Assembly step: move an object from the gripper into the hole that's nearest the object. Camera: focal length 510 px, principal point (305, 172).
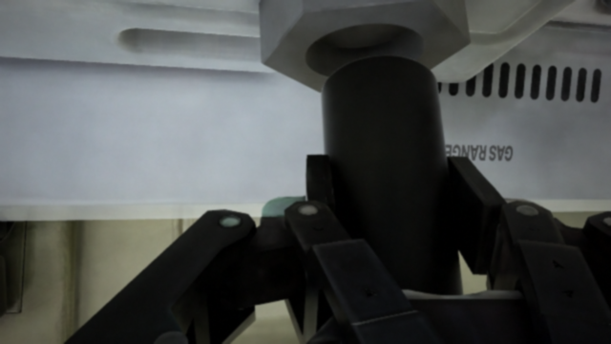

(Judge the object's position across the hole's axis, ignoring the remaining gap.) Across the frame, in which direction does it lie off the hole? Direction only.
right
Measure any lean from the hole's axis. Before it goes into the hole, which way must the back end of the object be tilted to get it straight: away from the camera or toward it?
The back end must be tilted 14° away from the camera.
